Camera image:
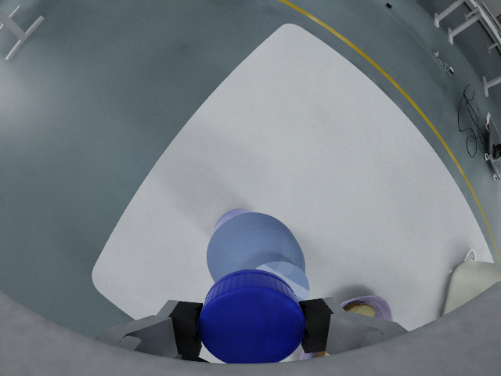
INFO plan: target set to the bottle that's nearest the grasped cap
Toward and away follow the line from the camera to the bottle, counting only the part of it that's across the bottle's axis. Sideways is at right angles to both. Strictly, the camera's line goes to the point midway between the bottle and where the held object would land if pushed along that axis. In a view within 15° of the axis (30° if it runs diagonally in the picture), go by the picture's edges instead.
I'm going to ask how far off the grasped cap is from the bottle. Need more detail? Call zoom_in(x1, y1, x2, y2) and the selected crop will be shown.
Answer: zoom_in(90, 136, 330, 376)
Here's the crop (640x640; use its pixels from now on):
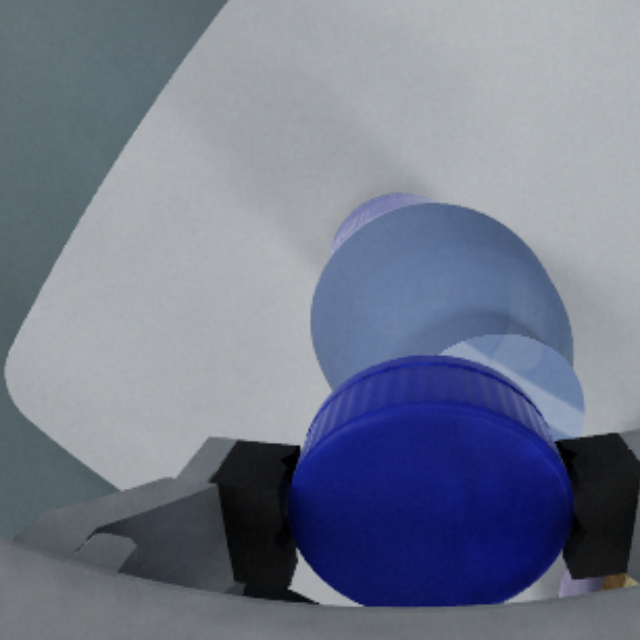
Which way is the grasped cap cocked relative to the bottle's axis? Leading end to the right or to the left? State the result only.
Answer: Right
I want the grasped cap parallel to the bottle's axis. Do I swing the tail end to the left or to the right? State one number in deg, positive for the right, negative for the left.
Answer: 7.6
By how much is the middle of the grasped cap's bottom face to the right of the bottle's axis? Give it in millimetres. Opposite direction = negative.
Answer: -14
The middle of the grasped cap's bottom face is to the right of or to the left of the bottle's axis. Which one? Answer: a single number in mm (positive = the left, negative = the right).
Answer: 14
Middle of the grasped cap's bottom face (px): (428, 465)
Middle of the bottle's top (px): (496, 423)
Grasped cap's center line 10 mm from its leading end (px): (429, 498)
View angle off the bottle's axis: 28.3°
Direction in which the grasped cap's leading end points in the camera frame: [-0.01, 0.04, 1.00]
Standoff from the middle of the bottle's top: 9 mm
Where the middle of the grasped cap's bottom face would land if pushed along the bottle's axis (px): (421, 443)
